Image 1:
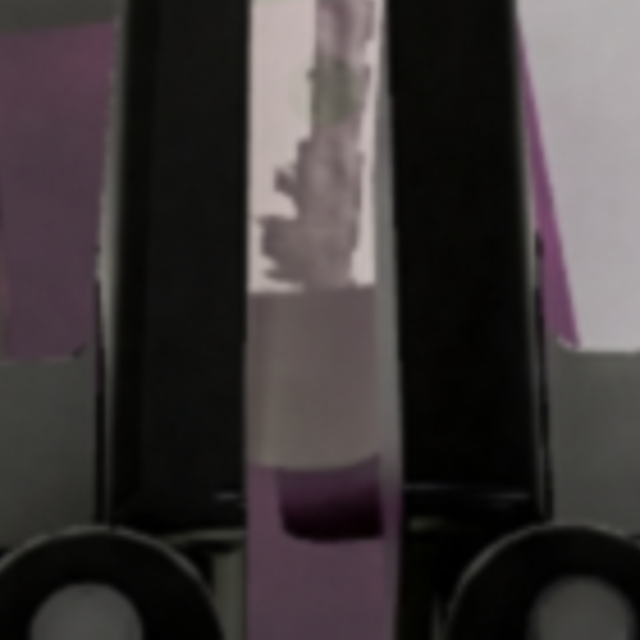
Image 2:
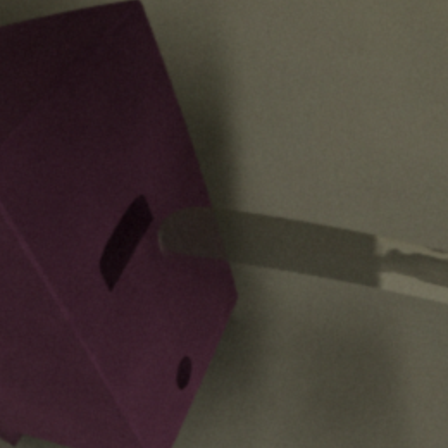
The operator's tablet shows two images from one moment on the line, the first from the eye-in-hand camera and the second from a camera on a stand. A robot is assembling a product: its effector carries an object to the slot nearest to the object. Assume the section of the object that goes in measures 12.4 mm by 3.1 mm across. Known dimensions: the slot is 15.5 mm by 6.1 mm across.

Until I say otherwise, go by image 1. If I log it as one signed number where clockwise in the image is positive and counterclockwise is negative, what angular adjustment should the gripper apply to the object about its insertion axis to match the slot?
-9°
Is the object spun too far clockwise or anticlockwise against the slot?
clockwise
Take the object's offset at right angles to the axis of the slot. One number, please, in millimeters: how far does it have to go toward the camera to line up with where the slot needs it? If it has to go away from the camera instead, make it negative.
+1 mm
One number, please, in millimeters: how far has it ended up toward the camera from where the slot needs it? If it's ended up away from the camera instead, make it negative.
-1 mm
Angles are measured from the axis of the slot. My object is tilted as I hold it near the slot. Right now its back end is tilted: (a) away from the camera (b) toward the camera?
a
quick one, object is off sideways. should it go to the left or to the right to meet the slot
to the right
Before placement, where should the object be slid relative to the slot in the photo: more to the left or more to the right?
It should be slid more to the right.
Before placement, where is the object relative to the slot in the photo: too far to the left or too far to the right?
It's too far to the left.
